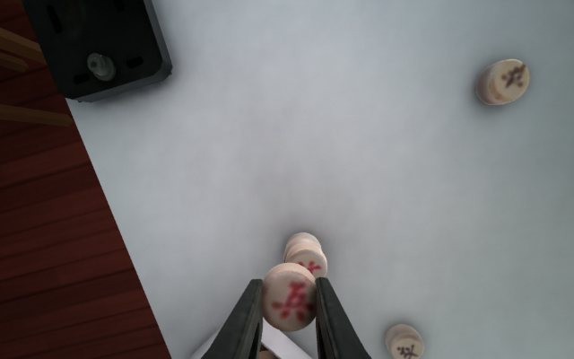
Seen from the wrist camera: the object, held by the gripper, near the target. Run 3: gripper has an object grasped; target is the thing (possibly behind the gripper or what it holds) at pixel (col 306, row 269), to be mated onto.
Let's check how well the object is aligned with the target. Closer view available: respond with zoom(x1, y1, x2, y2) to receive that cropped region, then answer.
zoom(220, 200, 360, 340)
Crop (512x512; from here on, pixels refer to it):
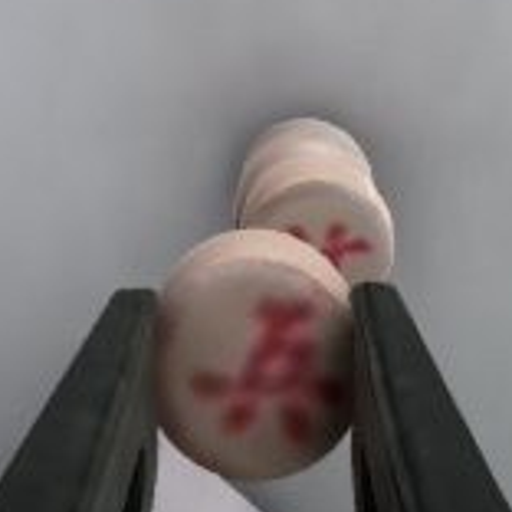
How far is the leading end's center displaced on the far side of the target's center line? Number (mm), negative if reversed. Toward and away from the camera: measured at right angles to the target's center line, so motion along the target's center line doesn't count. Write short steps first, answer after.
Leading end at (254, 328), target at (317, 253)
Gap along the axis ≈ 30.6 mm
Pushed straight on, it lands at (255, 205)
Its miss has a component of 51.6 px closer to the camera
Scale that way ≈ 5.56 px/mm
Offset = 51.6 / 5.56 = 9.3 mm
Final answer: -9.3
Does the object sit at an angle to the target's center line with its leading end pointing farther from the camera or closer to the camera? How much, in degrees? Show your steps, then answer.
If it were straight, the object would be seen about 36° from end-on
It's seen about 26° from end-on
Its back end leans 36 - 26 = 10° closer to the camera, so its leading end points farther from the camera
Final answer: Farther, 10 degrees
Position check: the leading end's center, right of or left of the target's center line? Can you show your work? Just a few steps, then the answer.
Leading end at (254, 328), target at (317, 253)
Gap along the axis ≈ 30.6 mm
Pushed straight on, it lands at (255, 205)
Its miss has a component of 58.7 px left
Scale that way ≈ 5.97 px/mm
Offset = 58.7 / 5.97 = 9.8 mm
Final answer: Left
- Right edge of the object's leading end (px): (357, 322)
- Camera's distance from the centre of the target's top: 13.9 cm
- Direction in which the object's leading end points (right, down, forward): [0.03, 0.03, 1.00]
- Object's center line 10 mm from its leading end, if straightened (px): (254, 387)
